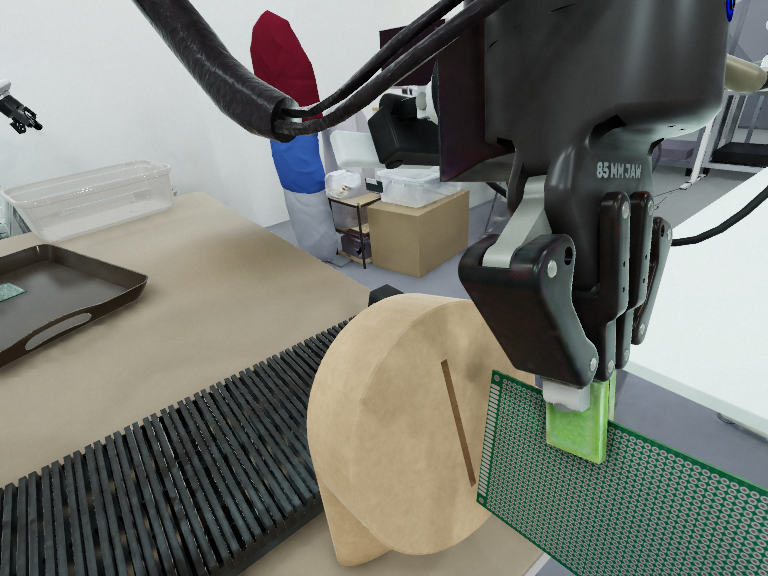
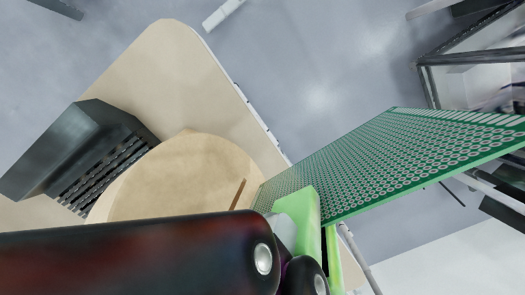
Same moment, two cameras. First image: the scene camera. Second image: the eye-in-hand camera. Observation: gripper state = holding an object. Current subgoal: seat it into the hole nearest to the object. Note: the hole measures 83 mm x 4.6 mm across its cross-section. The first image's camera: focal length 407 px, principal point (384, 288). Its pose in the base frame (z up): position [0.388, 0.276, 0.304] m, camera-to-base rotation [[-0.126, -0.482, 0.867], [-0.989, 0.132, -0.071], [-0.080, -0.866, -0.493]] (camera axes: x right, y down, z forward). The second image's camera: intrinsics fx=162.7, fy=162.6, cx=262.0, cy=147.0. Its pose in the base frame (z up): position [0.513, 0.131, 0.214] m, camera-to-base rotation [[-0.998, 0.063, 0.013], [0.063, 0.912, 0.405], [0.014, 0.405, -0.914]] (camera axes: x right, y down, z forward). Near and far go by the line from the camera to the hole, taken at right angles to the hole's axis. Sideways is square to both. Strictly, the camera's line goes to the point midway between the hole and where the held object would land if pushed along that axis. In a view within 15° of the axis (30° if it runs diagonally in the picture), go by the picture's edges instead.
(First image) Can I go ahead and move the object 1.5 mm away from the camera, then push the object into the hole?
No. Swing the object's tail end 5° up in the image and 11° towards the camera, pivoting on its leading end. Turn it 13° counterclockwise, as seen from its tail end. Then make that move, and guide it straight in.
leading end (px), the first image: (484, 438)
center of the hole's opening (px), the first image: (459, 425)
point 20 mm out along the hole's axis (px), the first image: (486, 439)
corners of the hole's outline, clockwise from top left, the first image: (440, 362), (446, 358), (476, 483), (471, 487)
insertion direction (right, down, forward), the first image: [-0.57, -0.07, 0.82]
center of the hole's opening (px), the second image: (228, 216)
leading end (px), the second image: (247, 213)
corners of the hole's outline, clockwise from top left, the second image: (244, 177), (246, 180), (201, 282), (195, 278)
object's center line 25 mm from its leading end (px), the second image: (276, 198)
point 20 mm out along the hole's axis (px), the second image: (247, 211)
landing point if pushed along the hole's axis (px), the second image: (228, 218)
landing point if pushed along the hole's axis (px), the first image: (457, 425)
